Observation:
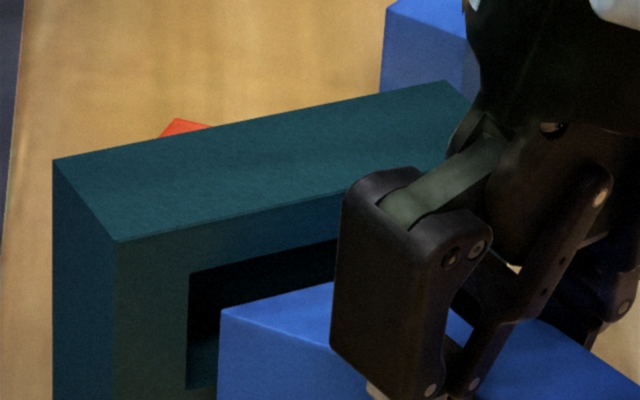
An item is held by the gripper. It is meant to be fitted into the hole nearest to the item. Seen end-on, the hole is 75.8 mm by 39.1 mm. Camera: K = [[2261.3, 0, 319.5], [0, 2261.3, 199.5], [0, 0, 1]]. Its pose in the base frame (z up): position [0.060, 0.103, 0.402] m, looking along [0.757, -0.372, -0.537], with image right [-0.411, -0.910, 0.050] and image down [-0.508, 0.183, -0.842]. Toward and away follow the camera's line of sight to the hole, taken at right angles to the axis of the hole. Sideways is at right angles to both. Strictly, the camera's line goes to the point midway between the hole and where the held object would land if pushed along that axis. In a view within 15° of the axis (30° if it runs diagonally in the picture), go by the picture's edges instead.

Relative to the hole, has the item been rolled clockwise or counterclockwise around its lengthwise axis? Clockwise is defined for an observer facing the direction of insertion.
clockwise

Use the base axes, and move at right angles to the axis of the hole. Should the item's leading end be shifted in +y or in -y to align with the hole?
+y

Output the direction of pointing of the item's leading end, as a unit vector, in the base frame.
[0.98, 0.15, -0.10]

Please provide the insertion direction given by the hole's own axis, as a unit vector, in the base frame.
[1.00, 0.05, 0.00]

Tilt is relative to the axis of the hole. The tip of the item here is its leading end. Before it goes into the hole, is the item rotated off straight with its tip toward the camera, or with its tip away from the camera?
It's rotated with its tip away from the camera.

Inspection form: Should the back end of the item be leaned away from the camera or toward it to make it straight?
The back end should be leaned 2° away from the camera.

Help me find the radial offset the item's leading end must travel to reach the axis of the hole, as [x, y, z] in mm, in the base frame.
[-0.1, 2.1, 7.6]

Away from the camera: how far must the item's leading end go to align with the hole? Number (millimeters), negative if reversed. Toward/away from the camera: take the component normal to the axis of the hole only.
-7.4

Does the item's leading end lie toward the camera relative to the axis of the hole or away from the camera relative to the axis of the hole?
away
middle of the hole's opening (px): [312, 302]
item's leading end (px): [331, 339]
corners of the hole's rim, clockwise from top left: [189, 272], [438, 214], [426, 329], [184, 391]
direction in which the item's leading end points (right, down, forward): [-0.55, -0.39, 0.74]
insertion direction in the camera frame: [-0.46, -0.50, 0.74]
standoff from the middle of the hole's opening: 8.2 mm
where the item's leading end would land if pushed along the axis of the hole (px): [318, 323]
